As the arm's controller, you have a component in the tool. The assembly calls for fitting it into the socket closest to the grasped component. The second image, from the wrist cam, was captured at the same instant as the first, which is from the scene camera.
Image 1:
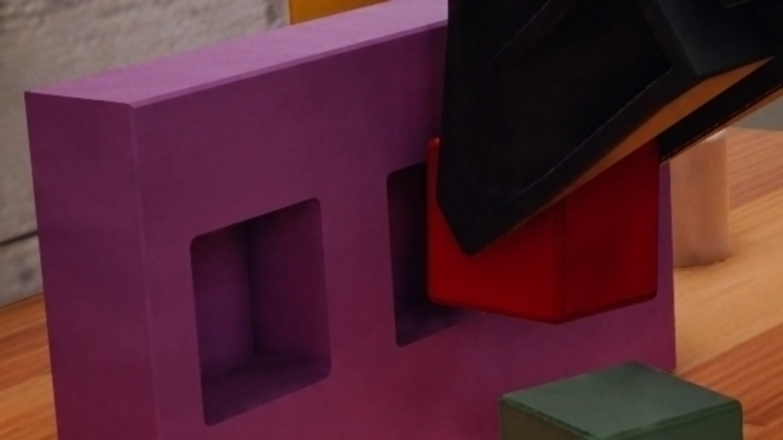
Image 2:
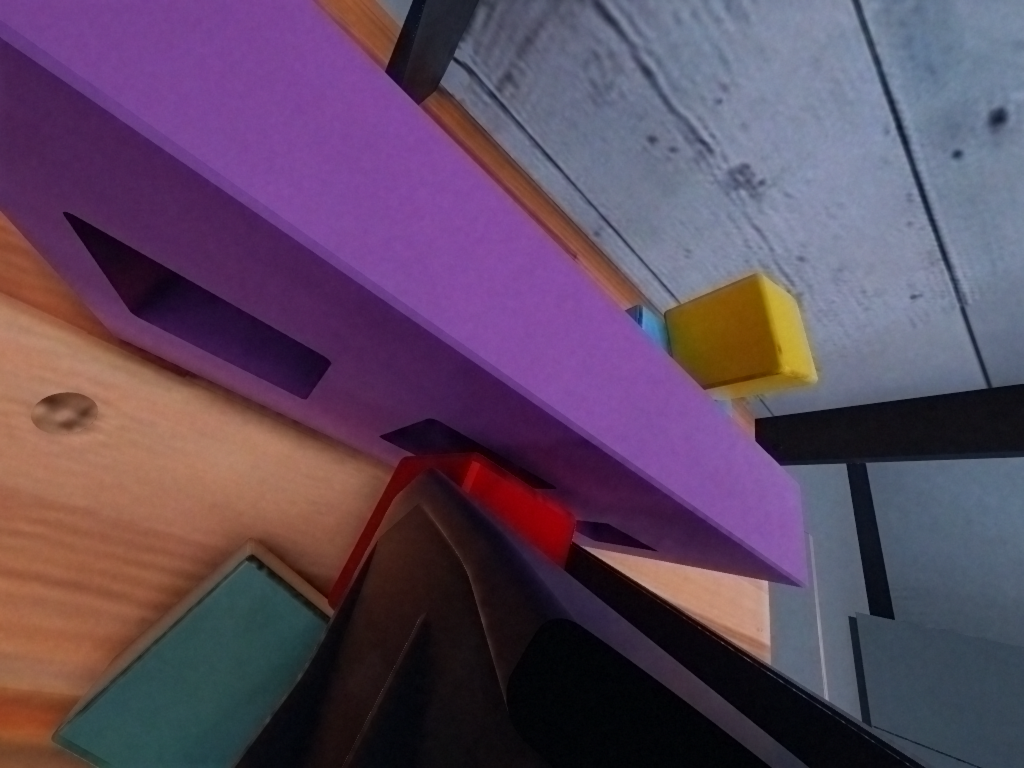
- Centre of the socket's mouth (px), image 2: [462, 460]
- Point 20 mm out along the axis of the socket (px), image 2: [423, 555]
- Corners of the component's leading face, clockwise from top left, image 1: [423, 138], [527, 121], [527, 278], [424, 303]
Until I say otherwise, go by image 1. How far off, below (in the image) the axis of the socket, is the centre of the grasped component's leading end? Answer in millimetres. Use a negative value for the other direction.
-6
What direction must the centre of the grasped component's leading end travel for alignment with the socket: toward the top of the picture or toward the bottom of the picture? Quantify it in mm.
6 mm down
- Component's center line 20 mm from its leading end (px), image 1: [565, 222]
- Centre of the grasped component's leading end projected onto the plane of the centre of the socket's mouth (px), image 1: [463, 209]
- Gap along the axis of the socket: 3 mm
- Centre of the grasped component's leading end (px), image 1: [476, 210]
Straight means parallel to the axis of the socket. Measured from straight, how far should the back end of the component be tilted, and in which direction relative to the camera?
2°, away from the camera
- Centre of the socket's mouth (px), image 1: [447, 241]
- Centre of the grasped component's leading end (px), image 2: [486, 483]
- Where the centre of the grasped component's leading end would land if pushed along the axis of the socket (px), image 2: [491, 469]
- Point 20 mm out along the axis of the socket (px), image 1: [537, 254]
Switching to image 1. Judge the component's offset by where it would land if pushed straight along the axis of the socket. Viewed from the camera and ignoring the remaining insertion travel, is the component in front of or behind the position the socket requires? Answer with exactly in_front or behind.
behind
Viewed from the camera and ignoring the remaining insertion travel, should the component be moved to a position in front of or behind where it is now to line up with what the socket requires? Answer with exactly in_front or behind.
in_front
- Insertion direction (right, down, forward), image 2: [0.31, -0.83, 0.47]
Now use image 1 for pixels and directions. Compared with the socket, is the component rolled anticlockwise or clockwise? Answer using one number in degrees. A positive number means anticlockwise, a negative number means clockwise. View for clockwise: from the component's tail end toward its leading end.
-5
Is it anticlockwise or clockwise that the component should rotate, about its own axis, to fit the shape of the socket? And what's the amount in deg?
5° anticlockwise
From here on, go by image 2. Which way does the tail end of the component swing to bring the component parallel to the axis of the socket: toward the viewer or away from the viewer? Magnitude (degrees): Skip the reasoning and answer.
1° away
